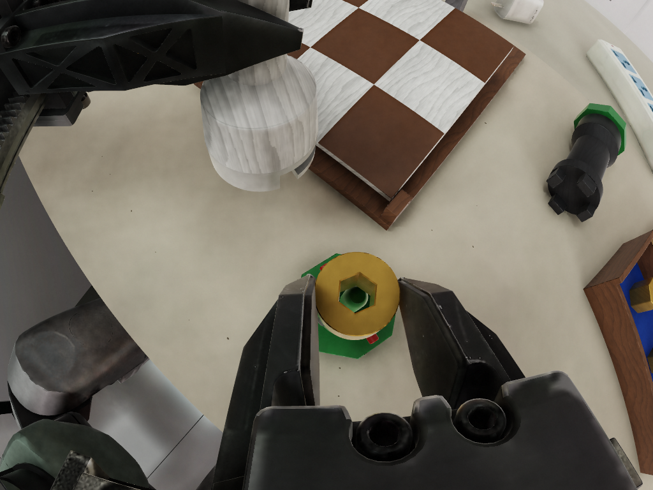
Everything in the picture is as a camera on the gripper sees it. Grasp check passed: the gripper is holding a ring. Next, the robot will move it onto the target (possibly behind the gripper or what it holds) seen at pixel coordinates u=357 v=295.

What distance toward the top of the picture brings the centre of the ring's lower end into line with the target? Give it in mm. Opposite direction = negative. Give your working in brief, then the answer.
Leading end at (354, 302), target at (357, 295)
Gap along the axis ≈ 2.4 mm
Pushed straight on, it lands at (353, 303)
Its miss has a component of 8.5 px toward the bottom of the picture
Scale that way ≈ 2.77 px/mm
Offset = 8.5 / 2.77 = 3.1 mm
Final answer: 3.1
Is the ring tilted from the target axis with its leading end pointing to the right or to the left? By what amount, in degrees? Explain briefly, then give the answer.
Leading end at (354, 302)
10 mm back along its center line: (355, 297)
If it were straight, that would be at (359, 298)
The difference has a component of 3.1 px to the left
At about 3.1 px/mm, that's 3.1 / 3.1 = 1.0 mm
Its back end leans asin(1.0 / 10) = 6° that way, so its leading end points to the right
Final answer: 6 deg right
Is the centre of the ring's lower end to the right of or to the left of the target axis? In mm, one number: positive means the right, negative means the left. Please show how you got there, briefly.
Leading end at (354, 302), target at (357, 295)
Gap along the axis ≈ 2.4 mm
Pushed straight on, it lands at (353, 303)
Its miss has a component of 4.3 px to the left
Scale that way ≈ 2.77 px/mm
Offset = 4.3 / 2.77 = 1.6 mm
Final answer: -1.6
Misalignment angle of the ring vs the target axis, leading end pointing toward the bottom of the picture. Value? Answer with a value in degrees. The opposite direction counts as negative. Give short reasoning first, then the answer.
Leading end at (354, 302)
10 mm back along its center line: (355, 297)
If it were straight, that would be at (359, 298)
The difference has a component of 1.3 px toward the top of the picture
At about 3.1 px/mm, that's 1.3 / 3.1 = 0.4 mm
Its back end leans asin(0.4 / 10) = 2° that way, so its leading end points toward the bottom of the picture
Final answer: 2
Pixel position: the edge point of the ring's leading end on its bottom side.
(354, 340)
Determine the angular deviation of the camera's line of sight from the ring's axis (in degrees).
11
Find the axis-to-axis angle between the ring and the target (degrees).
6
